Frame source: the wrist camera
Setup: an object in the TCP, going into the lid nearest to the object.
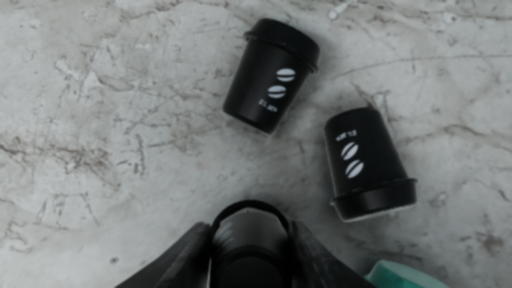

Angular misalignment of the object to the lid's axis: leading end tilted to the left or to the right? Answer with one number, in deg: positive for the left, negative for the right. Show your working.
Leading end at (251,243)
30 mm back along its center line: (251,274)
If it were straight, that would be at (251,254)
The difference has a component of 0.3 px to the left
At about 3.03 px/mm, that's 0.3 / 3.03 = 0.1 mm
Its back end leans asin(0.1 / 30) = 0° that way
=> 0

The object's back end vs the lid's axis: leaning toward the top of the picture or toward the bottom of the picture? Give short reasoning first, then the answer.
Leading end at (251,243)
30 mm back along its center line: (251,274)
If it were straight, that would be at (251,254)
The difference has a component of 20.3 px toward the bottom of the picture
At about 3.13 px/mm, that's 20.3 / 3.13 = 6.5 mm
Its back end leans asin(6.5 / 30) = 13° that way, so its leading end points toward the top of the picture
=> Down
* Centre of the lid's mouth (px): (250,243)
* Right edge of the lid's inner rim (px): (289,243)
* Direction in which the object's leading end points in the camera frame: [-0.01, -0.08, 1.00]

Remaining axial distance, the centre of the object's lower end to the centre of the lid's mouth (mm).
Hard to tell when looking along the axis: about 1 to 19 mm. A look from the side would settle it.
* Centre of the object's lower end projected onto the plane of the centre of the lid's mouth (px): (251,241)
